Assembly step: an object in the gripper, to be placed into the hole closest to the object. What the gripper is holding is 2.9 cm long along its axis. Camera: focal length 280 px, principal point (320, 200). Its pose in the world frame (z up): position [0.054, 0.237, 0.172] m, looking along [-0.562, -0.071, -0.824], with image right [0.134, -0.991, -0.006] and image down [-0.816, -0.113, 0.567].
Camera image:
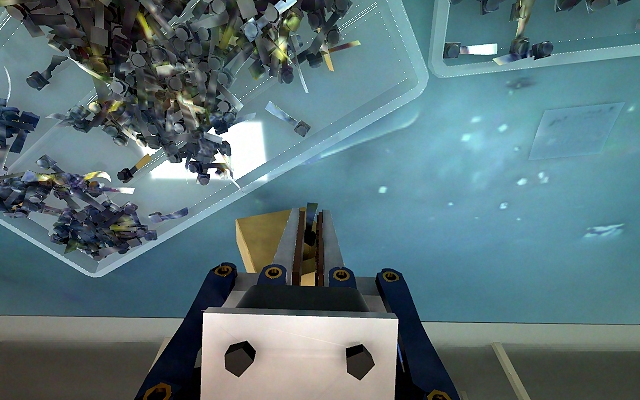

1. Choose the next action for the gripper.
Tilt the object's tail end 3 degrees nearer to the camera, pivoting on its leading end. Then slide it straight in.
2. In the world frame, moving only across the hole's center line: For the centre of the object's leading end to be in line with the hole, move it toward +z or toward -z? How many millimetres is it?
-z, 1 mm
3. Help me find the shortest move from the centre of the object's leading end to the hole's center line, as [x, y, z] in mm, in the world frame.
[0.0, 1.5, -1.0]
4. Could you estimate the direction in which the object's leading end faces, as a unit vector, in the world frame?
[-1.00, 0.02, 0.05]
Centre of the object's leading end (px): (309, 242)
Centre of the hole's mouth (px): (305, 251)
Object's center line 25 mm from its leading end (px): (315, 207)
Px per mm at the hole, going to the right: 1.6
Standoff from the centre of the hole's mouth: 9 mm
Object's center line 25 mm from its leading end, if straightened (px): (314, 208)
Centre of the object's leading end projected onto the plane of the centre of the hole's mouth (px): (307, 253)
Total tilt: 3 degrees
